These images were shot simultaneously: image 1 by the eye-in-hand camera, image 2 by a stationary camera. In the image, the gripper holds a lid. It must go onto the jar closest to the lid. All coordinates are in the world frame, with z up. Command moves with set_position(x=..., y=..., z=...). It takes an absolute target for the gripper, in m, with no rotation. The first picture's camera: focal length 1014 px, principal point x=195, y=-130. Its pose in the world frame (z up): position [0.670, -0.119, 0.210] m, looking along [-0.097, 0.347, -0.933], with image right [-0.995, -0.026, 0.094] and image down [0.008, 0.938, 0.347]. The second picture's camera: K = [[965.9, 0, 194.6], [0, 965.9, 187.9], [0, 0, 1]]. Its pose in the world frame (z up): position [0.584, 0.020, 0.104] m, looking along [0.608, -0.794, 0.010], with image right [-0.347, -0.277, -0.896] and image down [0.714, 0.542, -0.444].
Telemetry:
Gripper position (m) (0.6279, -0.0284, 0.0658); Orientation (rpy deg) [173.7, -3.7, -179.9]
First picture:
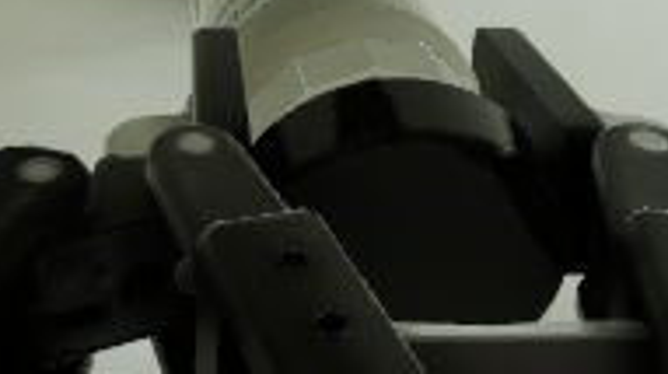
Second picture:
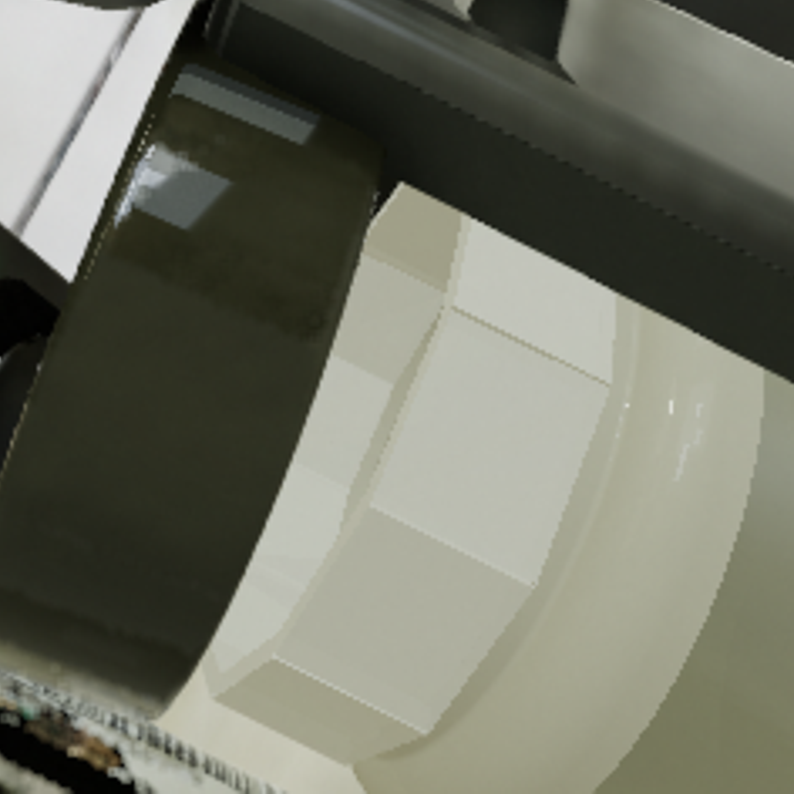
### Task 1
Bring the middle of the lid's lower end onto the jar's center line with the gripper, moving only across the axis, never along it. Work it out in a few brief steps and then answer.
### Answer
Now at (0.6279, -0.0284, 0.0658)
Move by (0.0004, -0.0001, 0.0000)
x: 0.6279 + 0.0004 = 0.6283
y: -0.0284 - 0.0001 = -0.0285
z: 0.0658 + 0.0000 = 0.0658
Final answer: set_position(x=0.6283, y=-0.0285, z=0.0658)
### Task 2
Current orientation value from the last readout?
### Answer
[173.7, -3.7, -179.9]
